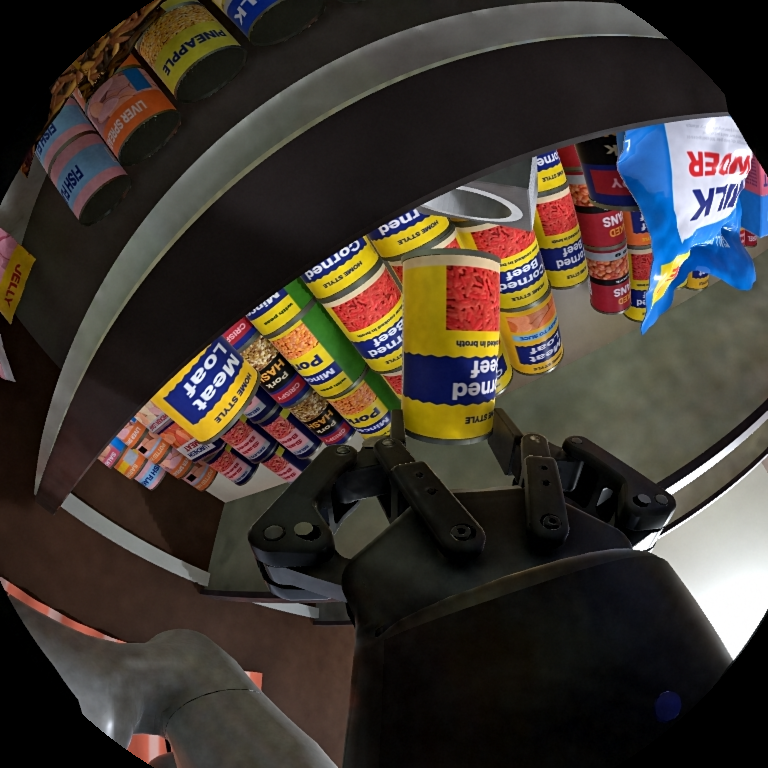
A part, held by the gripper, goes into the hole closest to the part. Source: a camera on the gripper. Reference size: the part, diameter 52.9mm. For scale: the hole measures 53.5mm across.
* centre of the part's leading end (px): (451, 259)
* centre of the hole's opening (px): (461, 204)
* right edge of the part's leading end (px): (500, 261)
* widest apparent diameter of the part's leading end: 99 px
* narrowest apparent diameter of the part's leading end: 20 px
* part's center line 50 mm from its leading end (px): (450, 352)
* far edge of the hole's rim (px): (459, 214)
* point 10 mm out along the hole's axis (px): (458, 221)
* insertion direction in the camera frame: [0.16, -0.92, -0.35]
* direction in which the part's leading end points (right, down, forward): [0.00, -0.98, -0.21]
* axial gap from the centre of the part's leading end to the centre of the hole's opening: 32 mm
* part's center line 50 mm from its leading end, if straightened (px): (433, 348)
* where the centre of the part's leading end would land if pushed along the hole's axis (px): (460, 204)

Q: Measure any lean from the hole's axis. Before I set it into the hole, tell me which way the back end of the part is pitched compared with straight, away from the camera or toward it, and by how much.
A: Toward the camera by 7°

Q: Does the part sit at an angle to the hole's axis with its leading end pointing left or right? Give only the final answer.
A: left

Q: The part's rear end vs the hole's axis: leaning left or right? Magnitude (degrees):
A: right, 11°
